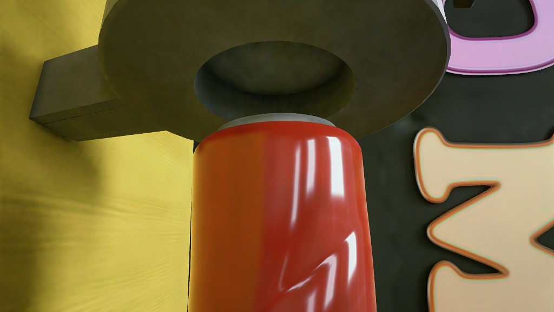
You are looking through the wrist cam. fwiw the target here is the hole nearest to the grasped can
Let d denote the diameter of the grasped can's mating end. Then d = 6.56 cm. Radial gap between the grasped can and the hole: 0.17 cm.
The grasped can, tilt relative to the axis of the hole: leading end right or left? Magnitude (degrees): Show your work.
Leading end at [276, 133]
50 mm back along its center line: [279, 262]
If it were straight, that would be at [278, 262]
The difference has a component of 0.9 px right
At about 2.77 px/mm, that's 0.9 / 2.77 = 0.3 mm
Its tail end leans asin(0.3 / 50) = 0° that way
Answer: 0 deg
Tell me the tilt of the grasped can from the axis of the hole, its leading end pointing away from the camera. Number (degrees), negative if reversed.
-6
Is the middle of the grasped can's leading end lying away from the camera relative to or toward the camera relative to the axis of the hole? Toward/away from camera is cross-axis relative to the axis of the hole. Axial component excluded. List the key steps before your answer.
Leading end at [276, 133], hole at [275, 93]
Gap along the axis ≈ 20.7 mm
Pushed straight in, it lands at [276, 89]
Its miss has a component of 4.2 px toward the camera
Scale that way ≈ 1.24 px/mm
Offset = 4.2 / 1.24 = 3.4 mm
Answer: Toward
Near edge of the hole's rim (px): [274, 40]
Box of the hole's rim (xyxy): [193, 40, 355, 128]
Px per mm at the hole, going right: 2.3
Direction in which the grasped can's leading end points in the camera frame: [-0.02, -0.97, 0.25]
